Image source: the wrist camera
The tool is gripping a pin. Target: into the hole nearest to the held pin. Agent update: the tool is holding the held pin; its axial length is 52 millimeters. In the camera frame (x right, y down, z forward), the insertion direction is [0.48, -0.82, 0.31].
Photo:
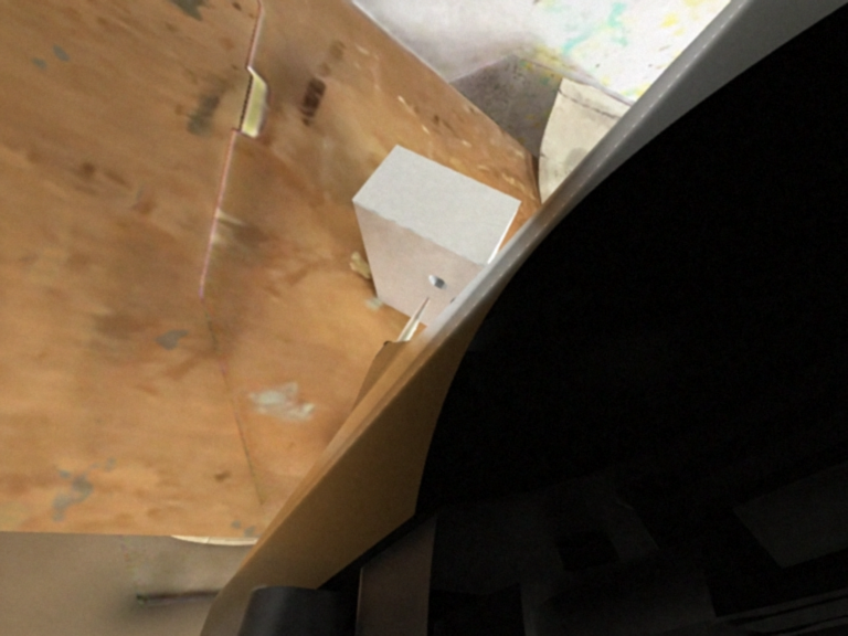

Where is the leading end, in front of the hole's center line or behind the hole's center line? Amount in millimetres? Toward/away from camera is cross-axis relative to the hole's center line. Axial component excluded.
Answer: Behind, 1.6 mm

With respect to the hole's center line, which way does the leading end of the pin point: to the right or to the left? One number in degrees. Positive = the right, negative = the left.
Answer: 0

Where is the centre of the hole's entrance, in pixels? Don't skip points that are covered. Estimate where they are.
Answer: (438, 282)

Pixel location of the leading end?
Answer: (428, 297)

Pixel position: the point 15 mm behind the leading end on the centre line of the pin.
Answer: (412, 325)

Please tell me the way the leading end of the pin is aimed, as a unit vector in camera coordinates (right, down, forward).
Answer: [0.47, -0.81, 0.36]

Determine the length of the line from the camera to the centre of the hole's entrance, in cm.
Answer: 12.9 cm

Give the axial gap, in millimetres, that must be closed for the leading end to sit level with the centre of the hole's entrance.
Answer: 7.4 mm

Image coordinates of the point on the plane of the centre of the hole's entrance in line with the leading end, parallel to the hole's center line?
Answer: (436, 283)

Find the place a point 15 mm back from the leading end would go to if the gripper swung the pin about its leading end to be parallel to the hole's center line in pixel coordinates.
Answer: (411, 325)
